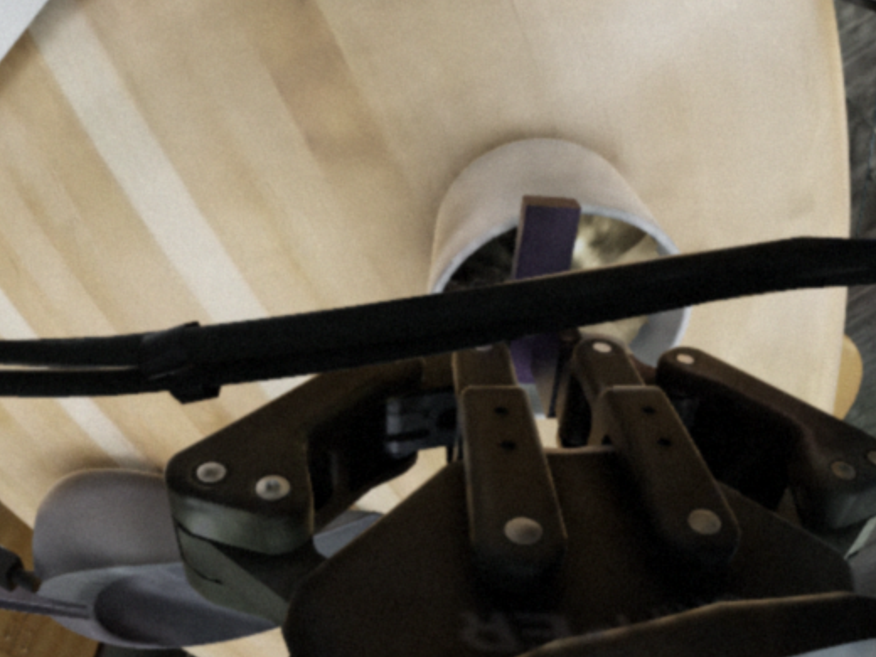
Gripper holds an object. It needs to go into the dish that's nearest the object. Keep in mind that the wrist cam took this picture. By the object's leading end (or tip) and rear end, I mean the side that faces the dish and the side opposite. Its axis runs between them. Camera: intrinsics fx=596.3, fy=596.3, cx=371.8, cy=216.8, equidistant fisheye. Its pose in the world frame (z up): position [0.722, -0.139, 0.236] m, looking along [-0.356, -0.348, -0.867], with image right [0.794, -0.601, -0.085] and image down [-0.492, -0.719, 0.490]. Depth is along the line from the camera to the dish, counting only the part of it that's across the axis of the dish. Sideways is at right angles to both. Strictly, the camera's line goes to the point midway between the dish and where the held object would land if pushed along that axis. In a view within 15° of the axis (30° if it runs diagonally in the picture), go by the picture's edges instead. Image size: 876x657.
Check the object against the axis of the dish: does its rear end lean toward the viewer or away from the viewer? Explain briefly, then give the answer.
If it were straight, the object would be seen about 37° from end-on
It's seen about 30° from end-on
Its rear end leans 37 - 30 = 7° toward the viewer, so its leading end points away from the viewer
Answer: Toward
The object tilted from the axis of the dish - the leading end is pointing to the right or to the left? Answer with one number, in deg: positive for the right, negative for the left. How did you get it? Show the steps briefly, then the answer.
Leading end at [533, 289]
10 mm back along its center line: [539, 307]
If it were straight, that would be at [538, 311]
The difference has a component of 1.6 px to the right
At about 3.85 px/mm, that's 1.6 / 3.85 = 0.4 mm
Its rear end leans asin(0.4 / 10) = 2° that way, so its leading end points to the left
Answer: -2
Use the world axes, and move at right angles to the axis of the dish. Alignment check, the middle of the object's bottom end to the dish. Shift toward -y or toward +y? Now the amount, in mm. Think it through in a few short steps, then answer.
Move to the right ≈ 5.4 mm, along [0.96, -0.28, 0.00]
Move away from the viewer ≈ 21.3 mm, along [-0.28, -0.96, 0.00]
y: 5.4 × -0.28 + 21.3 × -0.96 = -22.0 mm
Answer: 22.0 mm -y
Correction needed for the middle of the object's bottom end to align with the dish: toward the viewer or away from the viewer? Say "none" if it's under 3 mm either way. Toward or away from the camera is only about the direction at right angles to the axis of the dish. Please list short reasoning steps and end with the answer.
Leading end at [533, 289], dish at [562, 328]
Gap along the axis ≈ 5.3 mm
Pushed straight in, it lands at [530, 277]
Its miss has a component of 56.9 px toward the viewer
Scale that way ≈ 2.67 px/mm
Offset = 56.9 / 2.67 = 21.3 mm
Answer: Away
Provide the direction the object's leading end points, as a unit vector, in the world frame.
[-0.08, -0.11, -0.99]
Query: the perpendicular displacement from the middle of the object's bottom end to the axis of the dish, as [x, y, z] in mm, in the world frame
[-0.8, -22.0, 0.0]
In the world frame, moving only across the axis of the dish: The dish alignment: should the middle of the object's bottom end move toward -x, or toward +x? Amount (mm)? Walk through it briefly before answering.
Move to the right ≈ 5.4 mm, along [0.96, -0.28, 0.00]
Move away from the viewer ≈ 21.3 mm, along [-0.28, -0.96, 0.00]
x: 5.4 × 0.96 + 21.3 × -0.28 = -0.8 mm
Answer: 0.8 mm -x
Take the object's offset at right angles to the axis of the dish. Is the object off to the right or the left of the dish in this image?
The left
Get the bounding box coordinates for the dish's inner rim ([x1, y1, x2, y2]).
[433, 215, 683, 413]
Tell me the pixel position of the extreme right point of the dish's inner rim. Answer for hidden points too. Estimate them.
[685, 293]
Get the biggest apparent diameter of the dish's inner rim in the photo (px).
255
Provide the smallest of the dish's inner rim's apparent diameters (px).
192
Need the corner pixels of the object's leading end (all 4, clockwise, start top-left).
[522, 194], [575, 198], [541, 370], [494, 367]
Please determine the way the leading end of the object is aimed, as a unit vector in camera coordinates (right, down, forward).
[0.09, -0.37, 0.93]
